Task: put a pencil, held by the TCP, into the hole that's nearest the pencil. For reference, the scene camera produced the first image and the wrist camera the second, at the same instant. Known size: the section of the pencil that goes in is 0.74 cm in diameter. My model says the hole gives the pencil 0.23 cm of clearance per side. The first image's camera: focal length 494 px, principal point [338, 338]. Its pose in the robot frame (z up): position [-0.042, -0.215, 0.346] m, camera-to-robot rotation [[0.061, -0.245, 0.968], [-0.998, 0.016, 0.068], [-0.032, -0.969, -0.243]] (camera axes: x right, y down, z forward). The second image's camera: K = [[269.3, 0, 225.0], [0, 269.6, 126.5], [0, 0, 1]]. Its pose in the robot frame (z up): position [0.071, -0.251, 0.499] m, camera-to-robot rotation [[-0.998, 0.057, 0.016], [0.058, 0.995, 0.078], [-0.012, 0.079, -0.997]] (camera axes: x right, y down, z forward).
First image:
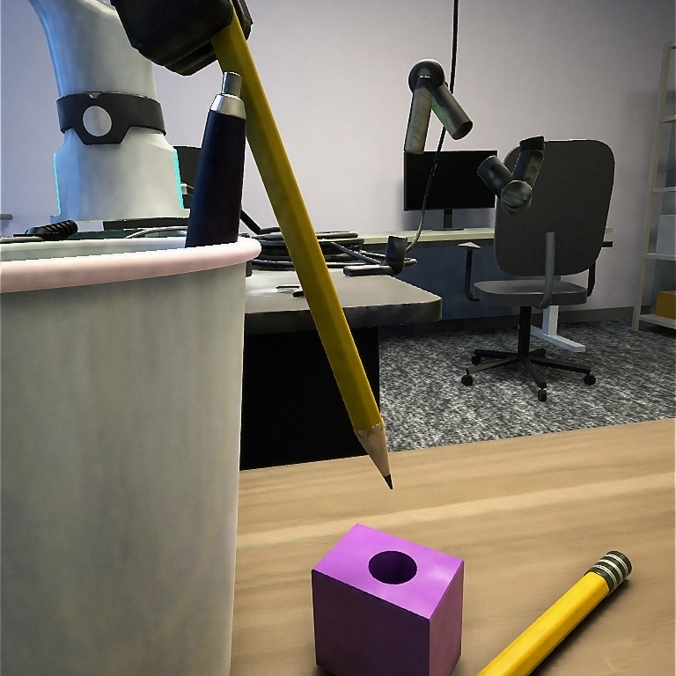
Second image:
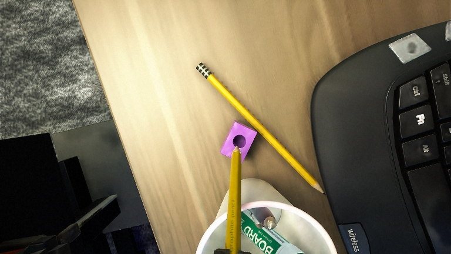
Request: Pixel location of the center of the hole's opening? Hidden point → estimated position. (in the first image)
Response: [392, 566]
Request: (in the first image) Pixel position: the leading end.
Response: [391, 489]
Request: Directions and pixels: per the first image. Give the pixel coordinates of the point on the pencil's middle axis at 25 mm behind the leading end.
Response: [357, 394]
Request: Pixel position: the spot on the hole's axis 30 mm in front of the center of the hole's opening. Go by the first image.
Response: [391, 455]
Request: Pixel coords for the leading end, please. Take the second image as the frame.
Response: [237, 144]
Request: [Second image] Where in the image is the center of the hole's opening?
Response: [239, 141]
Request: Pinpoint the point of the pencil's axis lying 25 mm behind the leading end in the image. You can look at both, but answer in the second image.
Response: [236, 160]
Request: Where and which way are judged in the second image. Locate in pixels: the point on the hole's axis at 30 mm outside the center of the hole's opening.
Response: [241, 146]
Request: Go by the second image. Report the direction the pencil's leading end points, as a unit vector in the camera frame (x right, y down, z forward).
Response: [0.06, -0.39, 0.92]
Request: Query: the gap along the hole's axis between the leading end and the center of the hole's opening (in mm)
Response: 19.7
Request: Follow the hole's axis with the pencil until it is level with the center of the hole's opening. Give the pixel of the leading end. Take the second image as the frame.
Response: [236, 141]
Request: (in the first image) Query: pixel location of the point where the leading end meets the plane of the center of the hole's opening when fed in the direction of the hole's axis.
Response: [392, 559]
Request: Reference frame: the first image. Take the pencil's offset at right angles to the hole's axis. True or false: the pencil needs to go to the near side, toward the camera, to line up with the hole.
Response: True
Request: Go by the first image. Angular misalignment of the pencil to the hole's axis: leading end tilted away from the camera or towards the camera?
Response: towards
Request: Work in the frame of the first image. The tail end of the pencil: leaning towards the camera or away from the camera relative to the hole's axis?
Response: away
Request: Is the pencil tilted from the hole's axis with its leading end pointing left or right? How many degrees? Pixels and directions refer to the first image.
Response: 18° right
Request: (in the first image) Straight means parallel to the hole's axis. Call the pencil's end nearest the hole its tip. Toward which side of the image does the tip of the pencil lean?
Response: Right
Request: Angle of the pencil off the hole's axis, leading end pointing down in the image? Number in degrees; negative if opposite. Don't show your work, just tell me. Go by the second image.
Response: -18
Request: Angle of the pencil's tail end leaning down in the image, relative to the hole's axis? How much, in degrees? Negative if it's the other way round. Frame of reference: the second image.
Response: 18
